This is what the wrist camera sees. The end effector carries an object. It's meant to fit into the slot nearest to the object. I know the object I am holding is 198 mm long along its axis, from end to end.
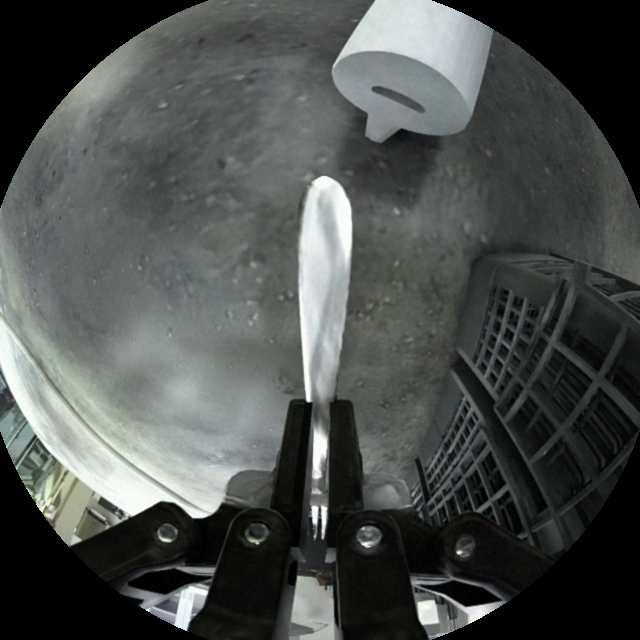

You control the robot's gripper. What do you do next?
Tilt the object's tail end 20 deg left, pivoting on its leading end. Shift the object 8.3 mm right and 2.7 mm away from the camera. Then push it straight in.

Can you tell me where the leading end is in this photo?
(324, 177)

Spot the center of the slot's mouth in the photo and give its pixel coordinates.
(399, 98)

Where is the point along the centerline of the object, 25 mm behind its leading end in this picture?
(323, 286)

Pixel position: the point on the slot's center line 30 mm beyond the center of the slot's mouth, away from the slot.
(357, 197)

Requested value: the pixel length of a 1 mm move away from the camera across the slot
2.0

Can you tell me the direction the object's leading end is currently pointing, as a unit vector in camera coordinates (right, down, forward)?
[0.01, -0.90, -0.43]

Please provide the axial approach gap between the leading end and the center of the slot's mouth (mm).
28.7

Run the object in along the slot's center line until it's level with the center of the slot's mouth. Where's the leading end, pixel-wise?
(368, 79)
